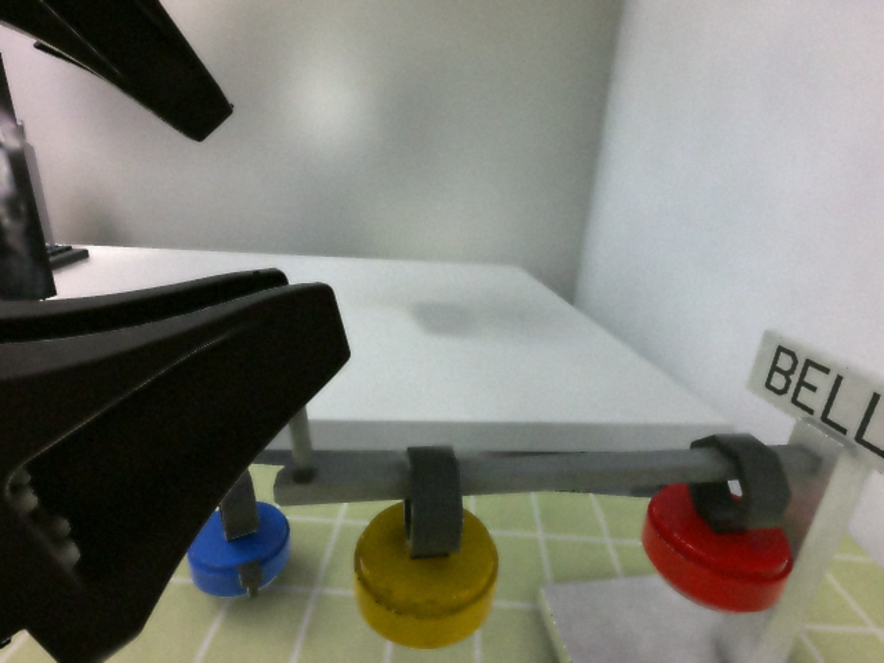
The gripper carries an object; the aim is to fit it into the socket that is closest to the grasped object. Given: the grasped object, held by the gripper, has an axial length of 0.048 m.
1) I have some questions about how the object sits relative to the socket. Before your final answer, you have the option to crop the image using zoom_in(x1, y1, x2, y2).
zoom_in(240, 370, 380, 510)
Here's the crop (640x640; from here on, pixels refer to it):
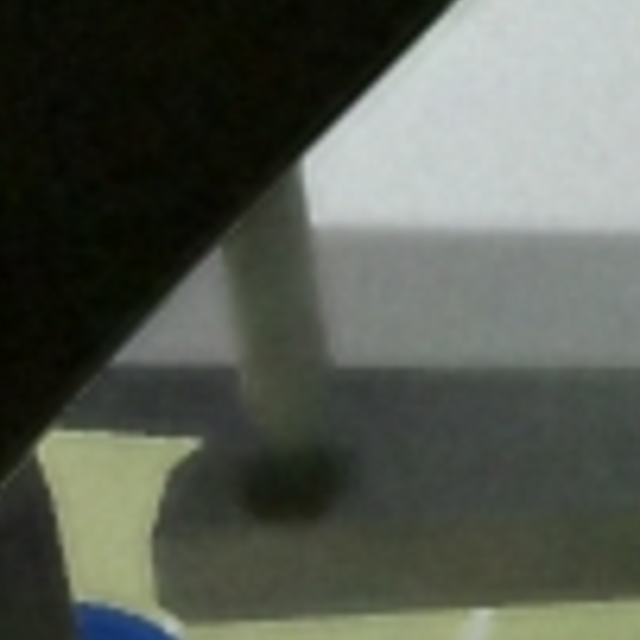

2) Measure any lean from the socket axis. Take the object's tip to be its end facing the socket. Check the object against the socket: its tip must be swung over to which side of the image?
Left

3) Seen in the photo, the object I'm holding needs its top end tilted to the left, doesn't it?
No

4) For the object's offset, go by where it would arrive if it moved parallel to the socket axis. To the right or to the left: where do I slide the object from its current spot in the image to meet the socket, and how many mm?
To the left, 0.6 mm

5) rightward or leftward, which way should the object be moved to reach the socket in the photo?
leftward

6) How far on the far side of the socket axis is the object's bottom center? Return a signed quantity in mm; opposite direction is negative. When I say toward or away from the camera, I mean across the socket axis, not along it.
0.3
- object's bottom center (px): (300, 451)
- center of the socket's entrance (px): (291, 482)
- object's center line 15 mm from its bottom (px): (266, 242)
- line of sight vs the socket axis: 53°
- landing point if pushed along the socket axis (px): (302, 478)
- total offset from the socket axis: 0.7 mm
